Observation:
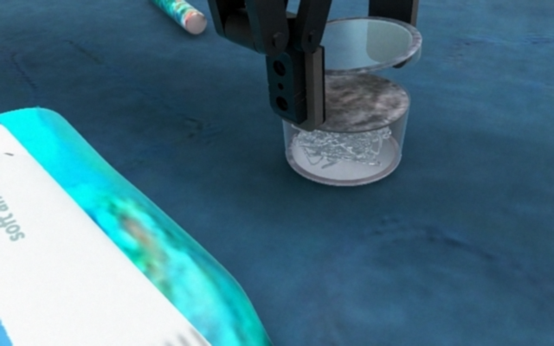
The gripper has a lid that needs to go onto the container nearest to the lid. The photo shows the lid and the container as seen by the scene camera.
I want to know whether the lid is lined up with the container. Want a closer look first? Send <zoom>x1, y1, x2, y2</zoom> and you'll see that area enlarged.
<zoom>250, 0, 530, 280</zoom>
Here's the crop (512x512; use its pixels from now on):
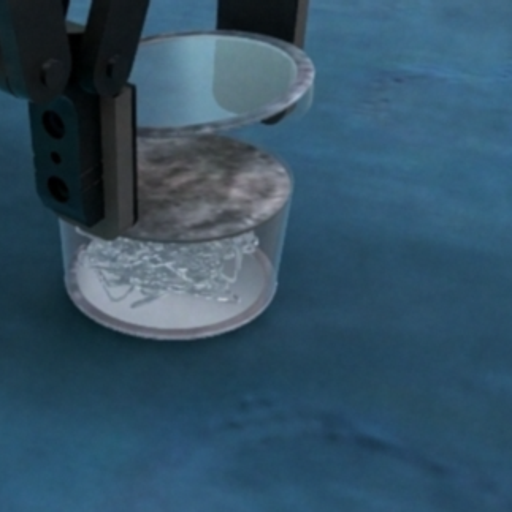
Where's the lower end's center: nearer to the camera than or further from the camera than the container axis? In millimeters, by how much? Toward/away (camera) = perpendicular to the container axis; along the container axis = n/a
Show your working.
Lower end at [182, 100], container at [172, 179]
Gap along the axis ≈ 19.4 mm
Pushed straight on, it lands at [179, 173]
Its miss has a component of 6.9 px further from the camera
Scale that way ≈ 1.89 px/mm
Offset = 6.9 / 1.89 = 3.7 mm
=> 3.7 mm further
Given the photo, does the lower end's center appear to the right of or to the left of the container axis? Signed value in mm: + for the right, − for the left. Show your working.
Lower end at [182, 100], container at [172, 179]
Gap along the axis ≈ 19.4 mm
Pushed straight on, it lands at [179, 173]
Its miss has a component of 6.2 px to the right
Scale that way ≈ 4.05 px/mm
Offset = 6.2 / 4.05 = 1.5 mm
=> 1.5
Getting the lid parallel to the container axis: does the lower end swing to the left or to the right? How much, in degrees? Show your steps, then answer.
Lower end at [182, 100]
10 mm back along its center line: [179, 60]
If it were straight, that would be at [183, 60]
The difference has a component of 4.2 px to the left
At about 4.34 px/mm, that's 4.2 / 4.34 = 1.0 mm
Its back end leans asin(1.0 / 10) = 6° that way, so its lower end points to the right
=> 6 degrees left
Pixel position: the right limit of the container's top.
[294, 182]
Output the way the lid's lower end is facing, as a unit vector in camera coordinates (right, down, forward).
[0.14, 0.80, 0.58]
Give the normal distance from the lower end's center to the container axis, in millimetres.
3.9
